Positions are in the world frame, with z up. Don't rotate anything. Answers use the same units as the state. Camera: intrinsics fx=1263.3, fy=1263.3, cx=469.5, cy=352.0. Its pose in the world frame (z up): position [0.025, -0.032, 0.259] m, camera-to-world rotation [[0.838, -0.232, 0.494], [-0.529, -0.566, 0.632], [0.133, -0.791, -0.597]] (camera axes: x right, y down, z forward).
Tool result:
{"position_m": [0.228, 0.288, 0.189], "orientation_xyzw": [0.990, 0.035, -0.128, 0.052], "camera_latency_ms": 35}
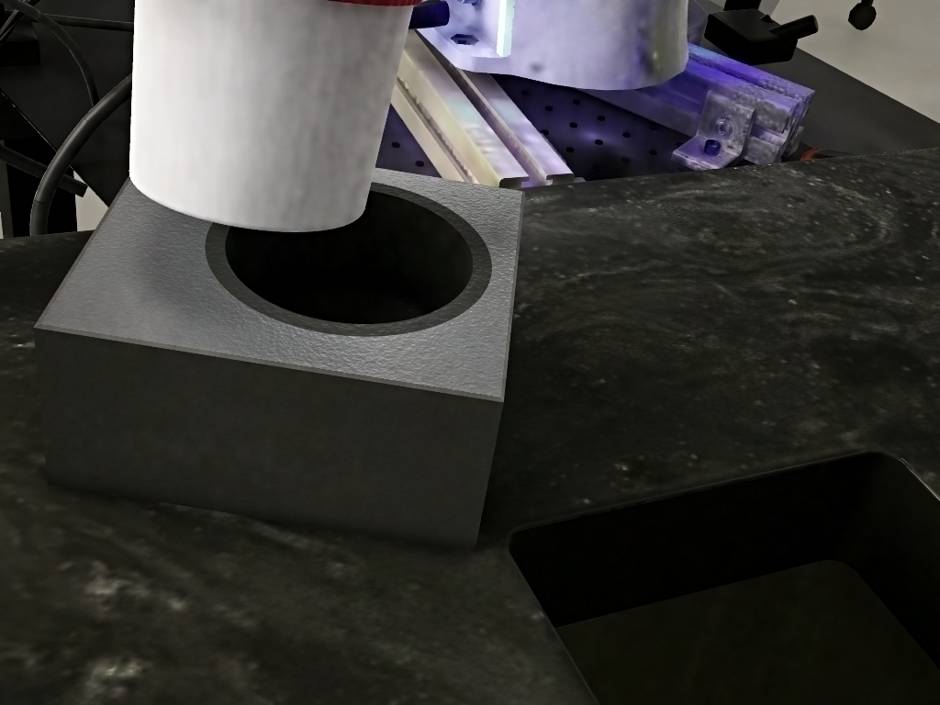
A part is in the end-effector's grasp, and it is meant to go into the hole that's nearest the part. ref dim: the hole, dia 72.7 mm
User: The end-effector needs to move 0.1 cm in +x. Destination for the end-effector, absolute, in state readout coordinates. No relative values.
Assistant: [0.229, 0.288, 0.189]
